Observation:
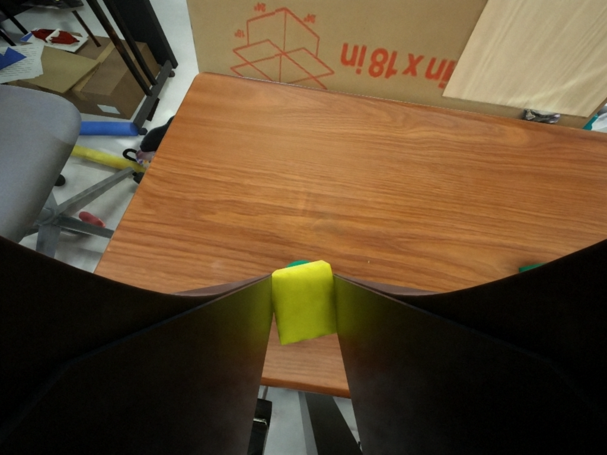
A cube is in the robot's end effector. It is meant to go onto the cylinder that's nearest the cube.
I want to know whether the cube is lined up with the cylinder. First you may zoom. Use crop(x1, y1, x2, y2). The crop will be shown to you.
crop(260, 250, 380, 370)
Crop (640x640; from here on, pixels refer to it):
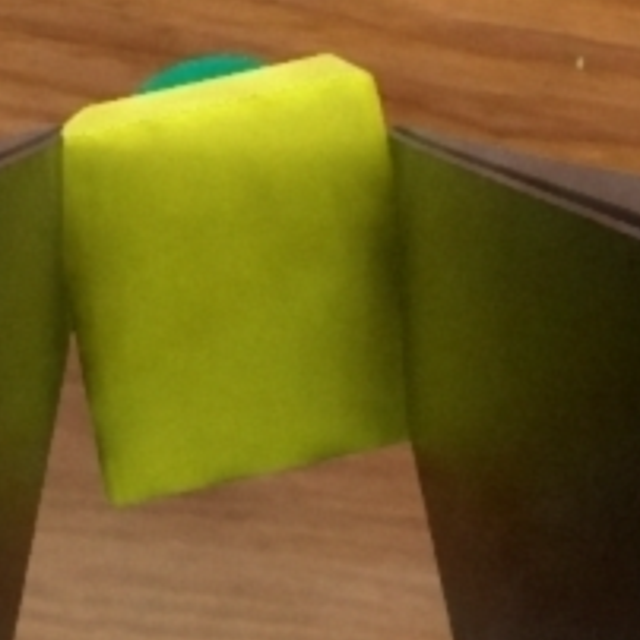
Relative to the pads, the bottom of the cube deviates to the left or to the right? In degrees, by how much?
0°
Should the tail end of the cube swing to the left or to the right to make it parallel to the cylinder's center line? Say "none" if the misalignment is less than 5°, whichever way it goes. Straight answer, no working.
none
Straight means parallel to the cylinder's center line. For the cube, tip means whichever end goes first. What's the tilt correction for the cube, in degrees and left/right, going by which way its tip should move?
3° left
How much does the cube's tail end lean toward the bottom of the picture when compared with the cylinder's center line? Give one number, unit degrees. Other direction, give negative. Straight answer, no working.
17
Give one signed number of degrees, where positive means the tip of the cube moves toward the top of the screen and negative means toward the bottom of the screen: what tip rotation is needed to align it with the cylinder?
-17
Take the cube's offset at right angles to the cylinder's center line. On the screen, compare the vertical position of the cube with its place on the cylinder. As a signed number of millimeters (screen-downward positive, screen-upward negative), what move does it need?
-4.6 mm
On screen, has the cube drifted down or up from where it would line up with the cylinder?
Down
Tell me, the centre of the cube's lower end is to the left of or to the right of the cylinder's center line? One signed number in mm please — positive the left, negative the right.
-0.6
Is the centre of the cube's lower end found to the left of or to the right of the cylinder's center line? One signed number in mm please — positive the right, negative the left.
0.6
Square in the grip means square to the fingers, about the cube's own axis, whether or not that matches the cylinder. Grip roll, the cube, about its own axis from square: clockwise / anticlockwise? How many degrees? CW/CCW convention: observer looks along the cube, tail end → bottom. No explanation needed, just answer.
Anticlockwise, 11°
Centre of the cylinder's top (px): (226, 180)
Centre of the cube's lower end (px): (235, 217)
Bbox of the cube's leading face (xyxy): [76, 51, 396, 388]
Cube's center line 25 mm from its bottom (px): (238, 280)
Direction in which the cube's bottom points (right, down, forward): [-0.01, 0.09, 1.00]
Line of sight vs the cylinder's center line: 8°
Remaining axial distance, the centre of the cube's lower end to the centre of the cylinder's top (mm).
Can't tell exactly from nearly end-on: about 1 to 15 mm. A side view would settle it.
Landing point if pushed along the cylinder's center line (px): (231, 222)
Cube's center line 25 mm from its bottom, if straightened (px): (253, 191)
